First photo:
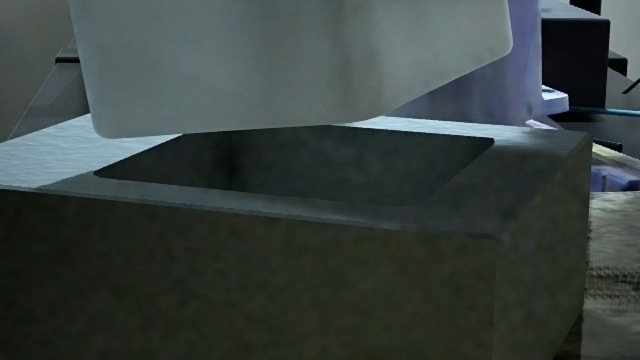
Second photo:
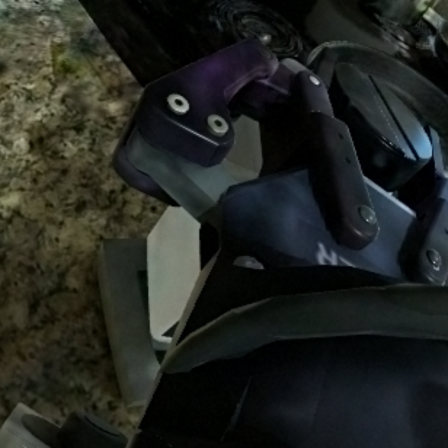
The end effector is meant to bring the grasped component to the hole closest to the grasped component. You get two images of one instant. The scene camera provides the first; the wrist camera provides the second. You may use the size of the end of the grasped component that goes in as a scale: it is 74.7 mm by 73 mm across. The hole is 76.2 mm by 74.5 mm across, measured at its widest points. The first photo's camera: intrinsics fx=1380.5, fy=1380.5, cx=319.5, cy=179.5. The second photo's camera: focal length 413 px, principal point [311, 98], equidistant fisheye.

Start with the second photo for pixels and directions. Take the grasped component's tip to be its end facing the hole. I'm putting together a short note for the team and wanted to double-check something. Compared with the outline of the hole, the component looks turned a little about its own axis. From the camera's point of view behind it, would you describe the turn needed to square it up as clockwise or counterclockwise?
Counterclockwise

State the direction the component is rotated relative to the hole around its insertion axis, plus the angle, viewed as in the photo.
clockwise, 11°

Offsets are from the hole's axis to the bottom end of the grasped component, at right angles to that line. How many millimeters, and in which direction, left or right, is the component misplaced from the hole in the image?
4 mm, left

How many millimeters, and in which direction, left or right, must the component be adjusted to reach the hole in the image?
4 mm, right

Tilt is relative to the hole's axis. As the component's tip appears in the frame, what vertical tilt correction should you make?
Tip tilted up

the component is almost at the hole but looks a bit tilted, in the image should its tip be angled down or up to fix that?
its tip should be angled up.

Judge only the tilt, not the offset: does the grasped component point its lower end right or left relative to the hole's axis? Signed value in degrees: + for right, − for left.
-8

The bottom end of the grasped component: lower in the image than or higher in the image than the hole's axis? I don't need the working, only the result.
higher

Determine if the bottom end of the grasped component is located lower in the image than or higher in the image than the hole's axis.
higher

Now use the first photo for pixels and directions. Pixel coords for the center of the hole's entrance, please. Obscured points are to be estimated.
[306, 155]

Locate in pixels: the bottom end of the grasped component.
[312, 95]

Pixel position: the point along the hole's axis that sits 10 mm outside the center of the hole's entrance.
[306, 113]

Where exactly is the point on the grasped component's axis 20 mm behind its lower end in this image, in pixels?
[296, 7]

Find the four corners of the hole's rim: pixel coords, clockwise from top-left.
[81, 176], [225, 116], [501, 138], [415, 209]

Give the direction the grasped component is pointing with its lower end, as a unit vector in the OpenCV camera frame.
[0.17, 0.96, 0.21]

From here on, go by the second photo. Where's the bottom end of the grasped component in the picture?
[200, 293]

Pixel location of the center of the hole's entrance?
[198, 305]

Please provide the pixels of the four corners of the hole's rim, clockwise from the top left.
[133, 257], [232, 251], [265, 348], [158, 368]

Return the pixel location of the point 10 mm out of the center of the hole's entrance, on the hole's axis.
[203, 300]

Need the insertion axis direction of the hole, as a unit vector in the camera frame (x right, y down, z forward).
[-0.49, 0.69, 0.53]

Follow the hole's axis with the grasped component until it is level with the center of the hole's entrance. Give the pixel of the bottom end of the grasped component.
[193, 300]

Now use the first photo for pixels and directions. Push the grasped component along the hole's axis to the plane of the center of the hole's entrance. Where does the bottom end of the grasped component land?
[311, 159]

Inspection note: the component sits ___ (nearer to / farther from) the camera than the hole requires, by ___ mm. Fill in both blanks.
Nearer to, 4 mm

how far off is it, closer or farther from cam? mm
closer, 4 mm
